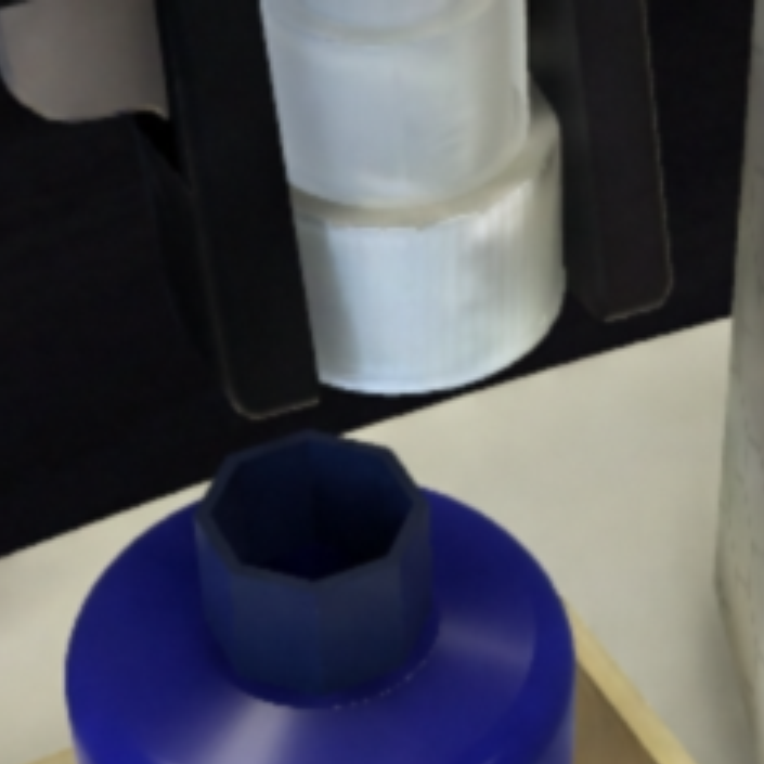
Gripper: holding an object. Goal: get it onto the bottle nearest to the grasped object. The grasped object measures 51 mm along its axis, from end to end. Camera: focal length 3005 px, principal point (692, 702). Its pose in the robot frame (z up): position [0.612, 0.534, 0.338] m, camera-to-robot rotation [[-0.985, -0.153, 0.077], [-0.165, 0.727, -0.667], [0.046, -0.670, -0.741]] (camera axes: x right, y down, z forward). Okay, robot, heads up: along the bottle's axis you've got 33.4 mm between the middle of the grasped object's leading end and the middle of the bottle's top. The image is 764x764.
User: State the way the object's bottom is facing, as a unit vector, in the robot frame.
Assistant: [-0.02, 0.00, -1.00]

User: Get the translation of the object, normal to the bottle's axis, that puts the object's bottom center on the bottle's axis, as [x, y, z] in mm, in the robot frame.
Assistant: [10.8, -5.0, 0.0]

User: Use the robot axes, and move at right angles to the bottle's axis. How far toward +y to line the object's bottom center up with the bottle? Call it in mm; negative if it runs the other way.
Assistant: -5

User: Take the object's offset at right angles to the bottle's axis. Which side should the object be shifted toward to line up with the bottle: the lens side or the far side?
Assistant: the far side

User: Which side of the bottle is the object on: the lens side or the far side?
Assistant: the lens side

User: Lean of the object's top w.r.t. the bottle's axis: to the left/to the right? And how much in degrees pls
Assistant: left, 1°
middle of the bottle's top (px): (312, 508)
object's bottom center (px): (402, 286)
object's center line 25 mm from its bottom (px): (386, 41)
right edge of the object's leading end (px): (564, 277)
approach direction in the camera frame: [-0.05, 0.67, 0.74]
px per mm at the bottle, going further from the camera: 7.4
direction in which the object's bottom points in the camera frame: [-0.02, 0.67, 0.74]
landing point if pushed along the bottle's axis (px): (411, 562)
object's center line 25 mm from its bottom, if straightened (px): (394, 42)
